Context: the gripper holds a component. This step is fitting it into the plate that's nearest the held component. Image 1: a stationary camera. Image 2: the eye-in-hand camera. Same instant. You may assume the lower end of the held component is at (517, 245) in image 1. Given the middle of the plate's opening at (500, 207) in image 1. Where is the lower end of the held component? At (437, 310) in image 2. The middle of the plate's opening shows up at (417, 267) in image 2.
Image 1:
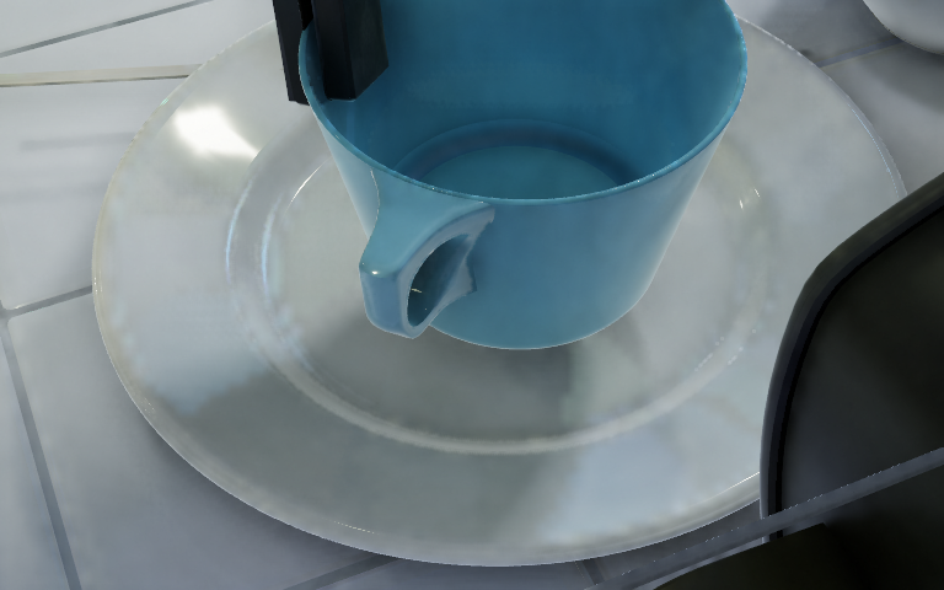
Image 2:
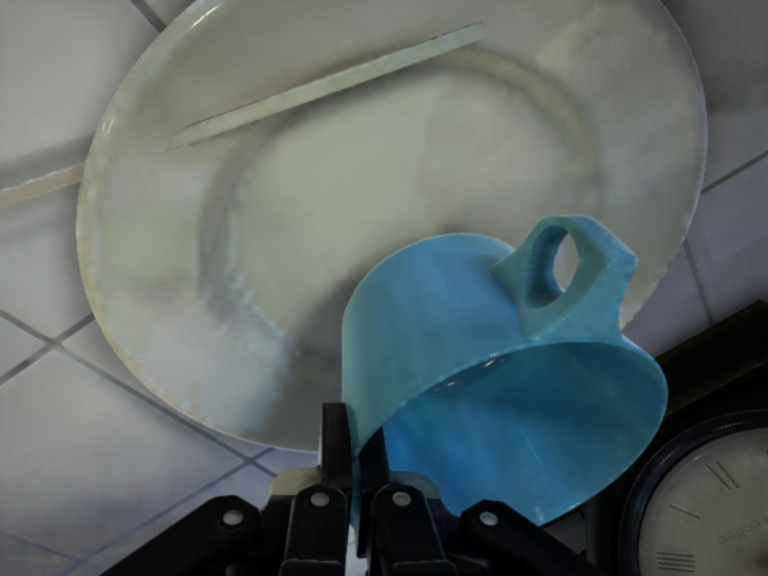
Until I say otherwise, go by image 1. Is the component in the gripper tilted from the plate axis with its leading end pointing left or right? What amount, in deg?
1 degree left
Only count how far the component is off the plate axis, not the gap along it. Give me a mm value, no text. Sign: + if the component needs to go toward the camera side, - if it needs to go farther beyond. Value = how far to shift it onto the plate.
-18
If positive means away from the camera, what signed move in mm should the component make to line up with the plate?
+18 mm
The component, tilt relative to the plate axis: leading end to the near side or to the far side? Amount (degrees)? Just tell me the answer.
1 degree to the far side
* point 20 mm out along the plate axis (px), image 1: (499, 150)
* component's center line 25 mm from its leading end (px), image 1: (518, 174)
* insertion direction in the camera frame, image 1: [0.03, 0.67, 0.75]
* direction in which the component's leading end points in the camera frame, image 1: [0.01, 0.66, 0.75]
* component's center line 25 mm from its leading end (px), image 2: (461, 360)
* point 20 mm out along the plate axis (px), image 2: (433, 306)
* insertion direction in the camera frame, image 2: [-0.23, -0.64, 0.74]
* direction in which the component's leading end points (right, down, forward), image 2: [-0.25, -0.64, 0.73]
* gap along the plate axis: 5 mm
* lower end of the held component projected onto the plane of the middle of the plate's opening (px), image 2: (434, 301)
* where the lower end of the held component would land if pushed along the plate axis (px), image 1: (517, 258)
